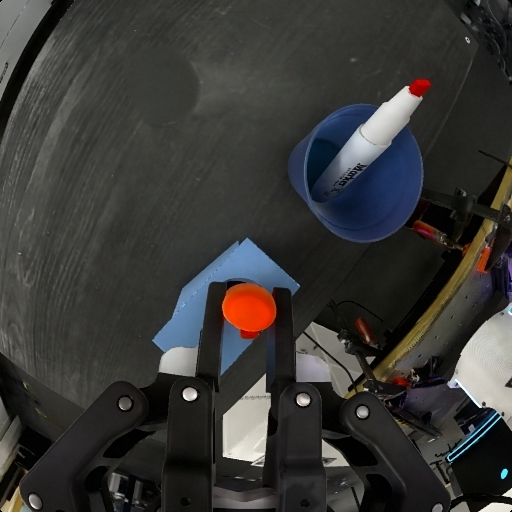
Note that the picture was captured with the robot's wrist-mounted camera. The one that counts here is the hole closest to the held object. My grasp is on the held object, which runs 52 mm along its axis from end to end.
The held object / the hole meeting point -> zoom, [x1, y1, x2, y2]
[200, 230, 320, 350]
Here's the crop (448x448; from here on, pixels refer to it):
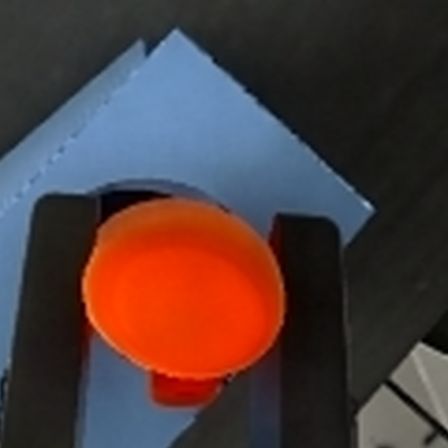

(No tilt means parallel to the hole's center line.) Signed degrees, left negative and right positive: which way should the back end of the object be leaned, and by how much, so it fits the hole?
+4.8°

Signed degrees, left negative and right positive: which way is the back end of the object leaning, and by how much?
-4.8°

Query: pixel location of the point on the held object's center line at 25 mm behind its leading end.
[178, 284]

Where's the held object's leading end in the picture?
[170, 265]

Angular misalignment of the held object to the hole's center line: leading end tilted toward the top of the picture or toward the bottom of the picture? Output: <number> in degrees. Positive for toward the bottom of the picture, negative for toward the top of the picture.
-3.5

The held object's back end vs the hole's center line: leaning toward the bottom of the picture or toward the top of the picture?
down

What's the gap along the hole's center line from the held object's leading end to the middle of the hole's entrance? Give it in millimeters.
Can't tell exactly from nearly end-on: about 0 to 10 mm. A look from the side would help.

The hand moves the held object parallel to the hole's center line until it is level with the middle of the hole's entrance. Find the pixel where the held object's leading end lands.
[169, 265]

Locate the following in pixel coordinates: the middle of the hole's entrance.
[146, 259]

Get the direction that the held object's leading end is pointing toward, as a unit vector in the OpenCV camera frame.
[-0.08, 0.10, 0.99]
